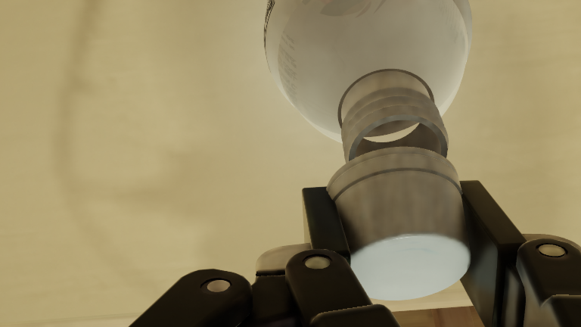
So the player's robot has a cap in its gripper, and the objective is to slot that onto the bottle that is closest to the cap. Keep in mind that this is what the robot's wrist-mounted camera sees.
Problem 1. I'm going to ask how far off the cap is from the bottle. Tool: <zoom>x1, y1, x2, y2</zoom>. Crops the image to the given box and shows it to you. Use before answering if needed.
<zoom>270, 80, 490, 300</zoom>
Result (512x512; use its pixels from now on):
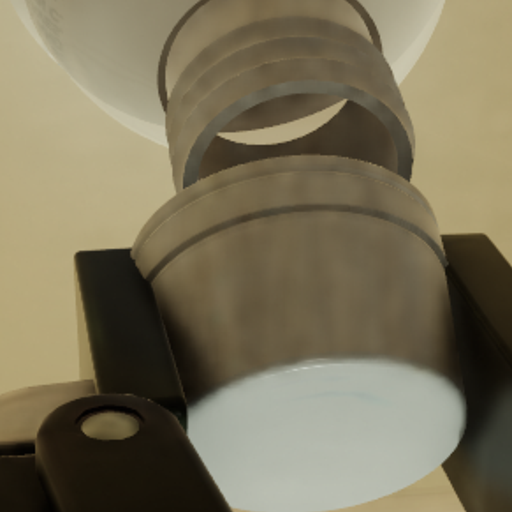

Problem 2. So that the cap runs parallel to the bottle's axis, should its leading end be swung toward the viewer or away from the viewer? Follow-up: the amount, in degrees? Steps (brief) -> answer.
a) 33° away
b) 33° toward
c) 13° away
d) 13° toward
Leading end at (281, 254)
20 mm back along its center line: (311, 416)
If it were straight, that would be at (312, 386)
The difference has a component of 33.3 px away from the viewer
At about 7.27 px/mm, that's 33.3 / 7.27 = 4.6 mm
Its back end leans asin(4.6 / 20) = 13° that way, so its leading end points toward the viewer
So: c

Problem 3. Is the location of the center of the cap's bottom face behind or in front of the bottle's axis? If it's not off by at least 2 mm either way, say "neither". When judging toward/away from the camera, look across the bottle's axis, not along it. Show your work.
Leading end at (281, 254), bottle at (297, 177)
Gap along the axis ≈ 7.7 mm
Pushed straight on, it lands at (271, 209)
Its miss has a component of 25.3 px away from the viewer
Scale that way ≈ 7.17 px/mm
Offset = 25.3 / 7.17 = 3.5 mm
So: Behind
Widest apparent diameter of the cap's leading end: 311 px
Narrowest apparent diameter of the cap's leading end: 183 px
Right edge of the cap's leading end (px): (436, 222)
